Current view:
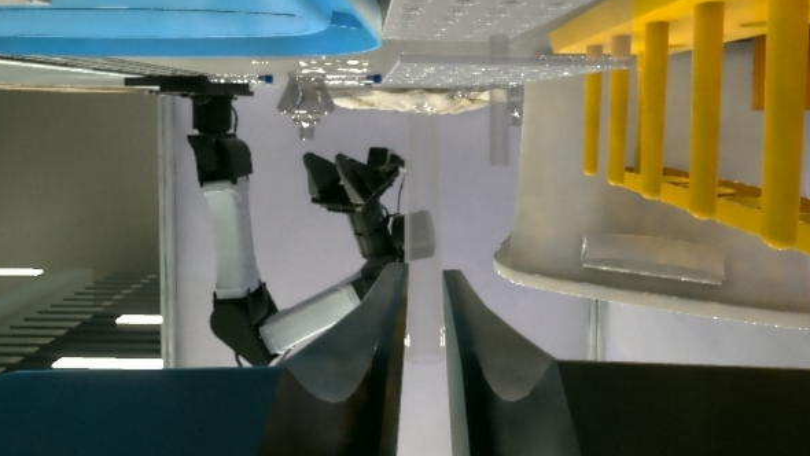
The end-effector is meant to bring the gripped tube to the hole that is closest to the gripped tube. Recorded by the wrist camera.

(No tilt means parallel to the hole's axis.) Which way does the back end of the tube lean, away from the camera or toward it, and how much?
Toward the camera, 13 degrees.

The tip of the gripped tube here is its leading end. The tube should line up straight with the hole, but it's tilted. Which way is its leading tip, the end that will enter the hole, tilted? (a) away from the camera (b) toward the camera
a

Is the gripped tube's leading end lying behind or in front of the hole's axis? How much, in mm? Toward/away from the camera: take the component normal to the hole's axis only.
Can't tell exactly from this view: probably between 22 mm in front and 0 mm. A closer look or another angle would help.

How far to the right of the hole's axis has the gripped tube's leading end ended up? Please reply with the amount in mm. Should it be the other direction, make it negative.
0

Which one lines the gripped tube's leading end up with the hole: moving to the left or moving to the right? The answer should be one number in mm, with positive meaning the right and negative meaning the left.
0

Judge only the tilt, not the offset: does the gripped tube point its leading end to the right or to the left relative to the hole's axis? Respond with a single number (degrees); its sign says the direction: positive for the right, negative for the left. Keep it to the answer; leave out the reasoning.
-1
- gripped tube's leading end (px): [423, 102]
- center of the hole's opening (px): [423, 67]
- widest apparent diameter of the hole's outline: 40 px
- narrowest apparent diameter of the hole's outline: 4 px
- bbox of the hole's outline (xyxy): [404, 65, 444, 69]
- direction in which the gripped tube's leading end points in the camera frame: [-0.01, -0.98, 0.18]
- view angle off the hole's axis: 85 degrees
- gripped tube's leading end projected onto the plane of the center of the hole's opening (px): [423, 65]
